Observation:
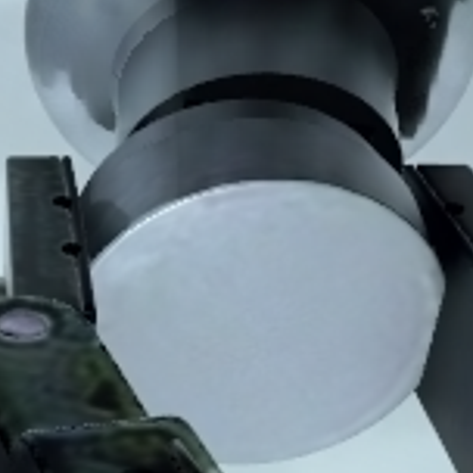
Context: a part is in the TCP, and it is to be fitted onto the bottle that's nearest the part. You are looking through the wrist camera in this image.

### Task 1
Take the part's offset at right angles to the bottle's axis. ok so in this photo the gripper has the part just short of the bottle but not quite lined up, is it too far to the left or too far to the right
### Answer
too far to the left
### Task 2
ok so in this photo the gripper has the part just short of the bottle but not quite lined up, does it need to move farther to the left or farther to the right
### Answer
farther to the right
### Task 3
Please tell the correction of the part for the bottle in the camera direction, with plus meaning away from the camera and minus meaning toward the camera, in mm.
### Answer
-2.7 mm
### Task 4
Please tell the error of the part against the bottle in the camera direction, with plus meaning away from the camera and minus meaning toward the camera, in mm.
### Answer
+2.7 mm
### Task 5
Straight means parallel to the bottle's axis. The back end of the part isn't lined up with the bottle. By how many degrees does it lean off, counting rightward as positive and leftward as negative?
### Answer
+6.4°
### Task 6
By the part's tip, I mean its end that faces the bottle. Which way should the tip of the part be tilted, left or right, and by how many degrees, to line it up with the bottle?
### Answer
Right, 6.4 degrees
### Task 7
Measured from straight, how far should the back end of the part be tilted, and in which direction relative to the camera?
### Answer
8.4°, away from the camera
